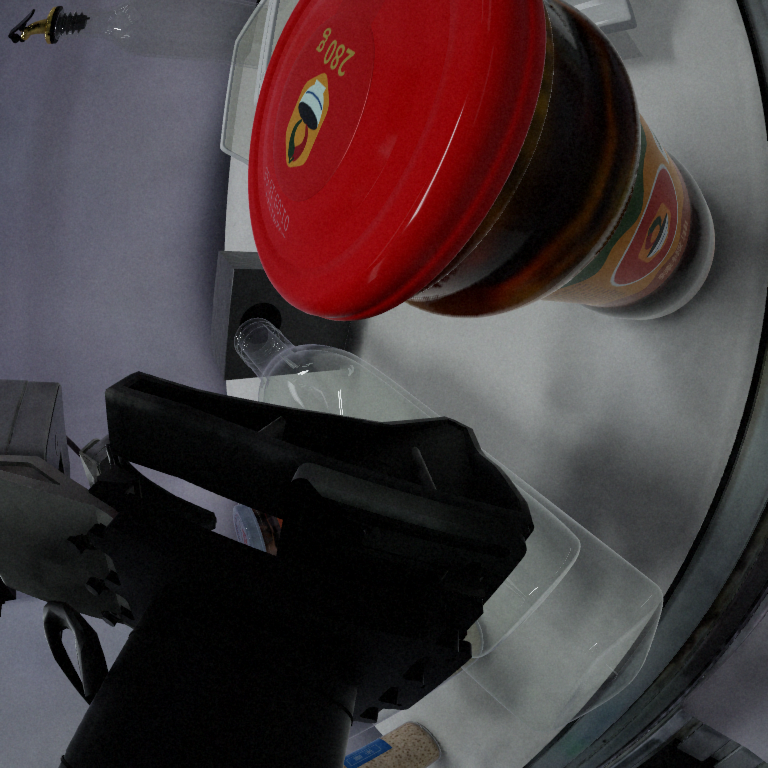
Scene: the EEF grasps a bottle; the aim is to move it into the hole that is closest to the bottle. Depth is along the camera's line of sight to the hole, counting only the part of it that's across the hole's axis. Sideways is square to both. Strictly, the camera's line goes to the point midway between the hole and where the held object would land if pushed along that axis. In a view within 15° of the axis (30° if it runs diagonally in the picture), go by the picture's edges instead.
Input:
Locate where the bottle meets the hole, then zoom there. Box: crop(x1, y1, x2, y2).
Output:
crop(150, 280, 340, 470)
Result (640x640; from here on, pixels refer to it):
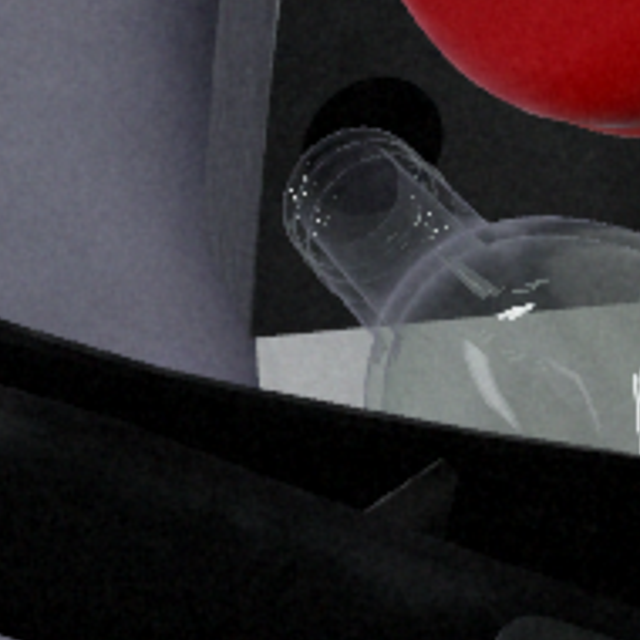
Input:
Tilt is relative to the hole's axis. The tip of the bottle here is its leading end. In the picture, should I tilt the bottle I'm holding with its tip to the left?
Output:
No
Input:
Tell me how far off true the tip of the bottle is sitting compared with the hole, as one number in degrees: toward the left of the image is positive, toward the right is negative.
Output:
5°
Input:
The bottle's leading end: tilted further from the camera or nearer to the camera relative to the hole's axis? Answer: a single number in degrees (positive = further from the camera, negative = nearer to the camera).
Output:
-4
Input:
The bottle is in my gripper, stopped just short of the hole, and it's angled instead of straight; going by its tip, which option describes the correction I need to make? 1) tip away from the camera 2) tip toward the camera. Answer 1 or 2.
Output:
1
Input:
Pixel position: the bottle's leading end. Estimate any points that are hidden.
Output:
(347, 193)
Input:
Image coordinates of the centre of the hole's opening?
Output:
(373, 147)
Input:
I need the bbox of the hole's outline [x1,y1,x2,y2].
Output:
[301, 76, 442, 214]
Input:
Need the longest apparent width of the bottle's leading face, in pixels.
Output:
147 px
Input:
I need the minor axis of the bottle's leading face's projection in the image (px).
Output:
118 px
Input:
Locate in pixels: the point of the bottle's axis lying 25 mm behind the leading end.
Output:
(401, 249)
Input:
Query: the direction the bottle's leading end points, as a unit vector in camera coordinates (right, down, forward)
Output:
[-0.64, -0.50, 0.58]
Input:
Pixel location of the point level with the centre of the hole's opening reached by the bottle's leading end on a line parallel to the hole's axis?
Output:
(332, 170)
